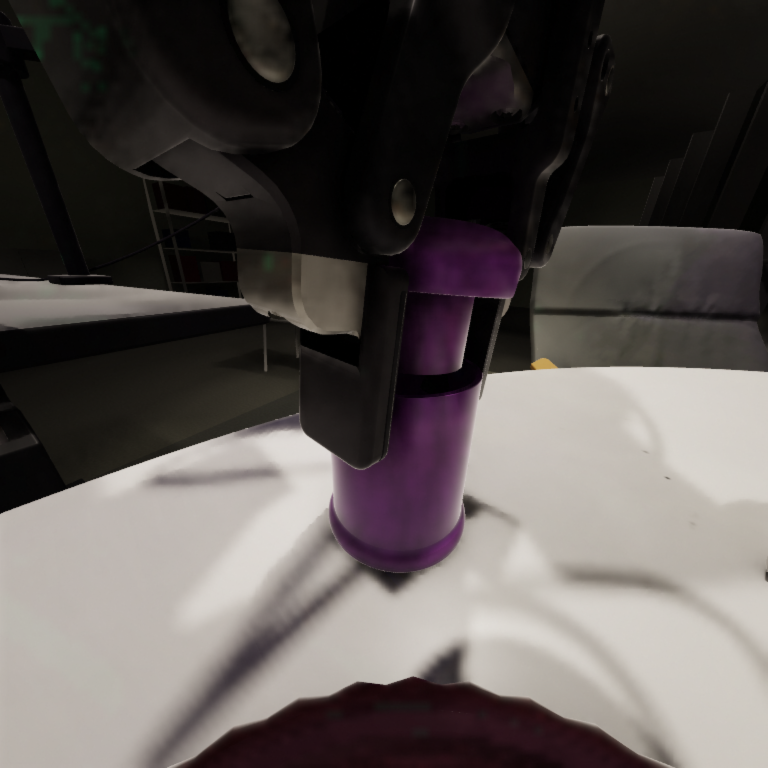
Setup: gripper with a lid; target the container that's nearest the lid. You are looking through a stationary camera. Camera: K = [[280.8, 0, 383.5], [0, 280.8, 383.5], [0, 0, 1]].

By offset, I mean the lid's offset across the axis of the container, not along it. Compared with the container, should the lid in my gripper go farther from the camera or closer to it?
It should go farther from the camera.
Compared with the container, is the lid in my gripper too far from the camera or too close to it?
It's too close to the camera.
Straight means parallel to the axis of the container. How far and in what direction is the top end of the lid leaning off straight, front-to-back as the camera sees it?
2° away from the camera
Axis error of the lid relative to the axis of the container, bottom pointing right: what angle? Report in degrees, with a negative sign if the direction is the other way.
-3
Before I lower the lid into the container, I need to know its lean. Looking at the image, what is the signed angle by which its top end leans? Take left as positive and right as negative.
-3°
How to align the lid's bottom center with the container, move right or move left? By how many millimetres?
left, 1 mm
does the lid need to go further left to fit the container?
yes
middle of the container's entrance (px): [403, 365]
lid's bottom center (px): [406, 357]
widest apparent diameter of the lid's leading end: 109 px
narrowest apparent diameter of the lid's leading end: 28 px
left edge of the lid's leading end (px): [353, 351]
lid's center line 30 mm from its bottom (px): [421, 231]
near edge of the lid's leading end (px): [406, 373]
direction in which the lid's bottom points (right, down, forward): [-0.08, 0.93, 0.35]
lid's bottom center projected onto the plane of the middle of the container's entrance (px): [406, 368]
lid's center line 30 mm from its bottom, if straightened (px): [413, 230]
